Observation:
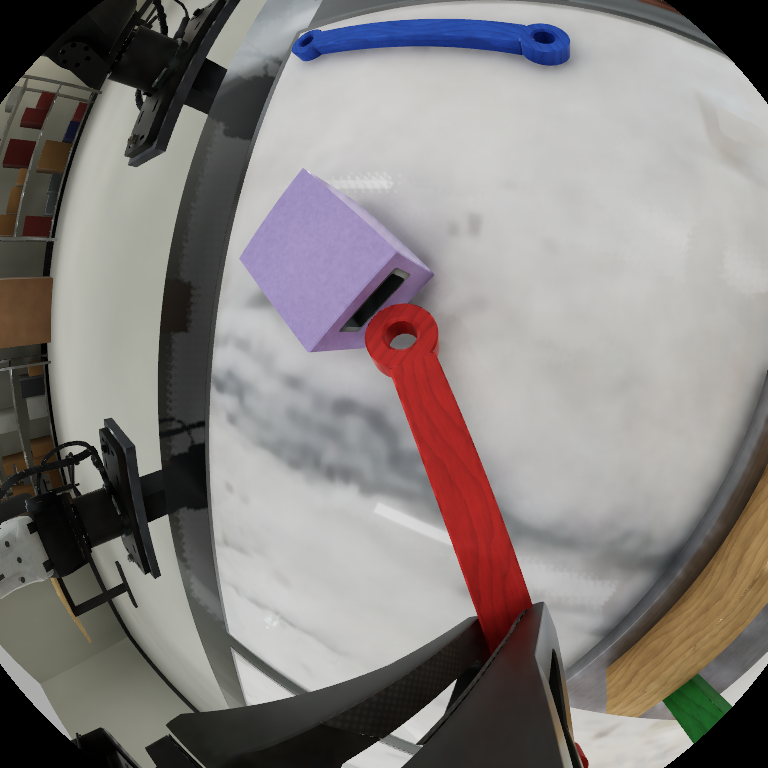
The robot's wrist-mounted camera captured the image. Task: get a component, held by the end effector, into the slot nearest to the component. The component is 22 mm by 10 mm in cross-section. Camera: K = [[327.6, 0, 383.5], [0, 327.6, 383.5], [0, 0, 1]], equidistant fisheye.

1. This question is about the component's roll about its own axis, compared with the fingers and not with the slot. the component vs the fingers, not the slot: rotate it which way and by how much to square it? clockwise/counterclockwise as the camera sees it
counterclockwise, 26°
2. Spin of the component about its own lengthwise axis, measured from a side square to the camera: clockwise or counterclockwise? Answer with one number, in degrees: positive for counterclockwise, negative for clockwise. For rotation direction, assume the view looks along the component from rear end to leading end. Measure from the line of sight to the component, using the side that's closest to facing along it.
-3
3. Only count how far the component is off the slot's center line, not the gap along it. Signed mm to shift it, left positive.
1.4 mm
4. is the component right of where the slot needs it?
yes
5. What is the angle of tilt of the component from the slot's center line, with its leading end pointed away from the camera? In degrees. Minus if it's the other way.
+16
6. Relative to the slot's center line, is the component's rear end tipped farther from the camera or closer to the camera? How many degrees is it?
Closer, 16°
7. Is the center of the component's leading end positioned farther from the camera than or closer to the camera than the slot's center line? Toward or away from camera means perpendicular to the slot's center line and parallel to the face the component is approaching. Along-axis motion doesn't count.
Farther
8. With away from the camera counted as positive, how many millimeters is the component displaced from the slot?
3.5 mm
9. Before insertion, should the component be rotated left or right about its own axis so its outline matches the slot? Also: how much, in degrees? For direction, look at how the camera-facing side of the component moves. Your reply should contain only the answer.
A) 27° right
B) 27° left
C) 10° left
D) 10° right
B
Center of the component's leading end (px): (391, 313)
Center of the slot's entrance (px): (375, 302)
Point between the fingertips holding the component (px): (513, 625)
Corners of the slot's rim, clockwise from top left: (392, 273), (405, 279), (360, 327), (344, 326)
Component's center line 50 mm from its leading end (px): (450, 462)
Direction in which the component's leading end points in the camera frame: [-0.31, -0.87, 0.38]
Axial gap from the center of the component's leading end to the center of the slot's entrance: 5.3 mm
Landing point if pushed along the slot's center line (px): (381, 302)
